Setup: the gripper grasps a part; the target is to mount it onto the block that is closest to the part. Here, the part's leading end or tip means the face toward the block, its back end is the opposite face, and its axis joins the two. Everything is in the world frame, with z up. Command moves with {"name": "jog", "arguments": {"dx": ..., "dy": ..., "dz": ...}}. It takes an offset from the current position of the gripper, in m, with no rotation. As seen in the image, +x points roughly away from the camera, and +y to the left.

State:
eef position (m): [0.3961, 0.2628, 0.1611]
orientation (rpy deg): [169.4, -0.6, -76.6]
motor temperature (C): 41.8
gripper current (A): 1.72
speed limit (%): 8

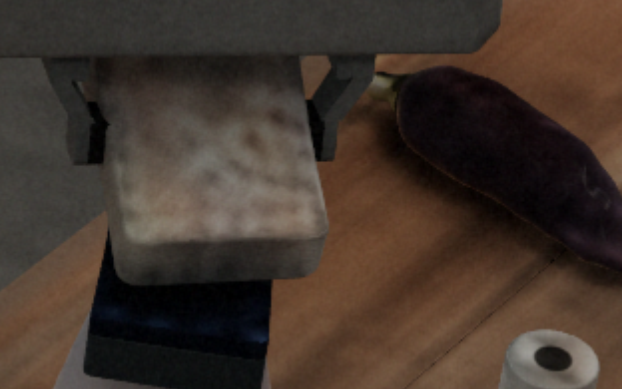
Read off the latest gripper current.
1.72 A
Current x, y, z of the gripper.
[0.3961, 0.2628, 0.1611]
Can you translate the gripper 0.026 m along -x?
{"name": "jog", "arguments": {"dx": -0.0260, "dy": 0.0000, "dz": 0.0000}}
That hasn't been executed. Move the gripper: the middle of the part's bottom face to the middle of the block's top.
{"name": "jog", "arguments": {"dx": -0.0180, "dy": -0.0012, "dz": -0.0159}}
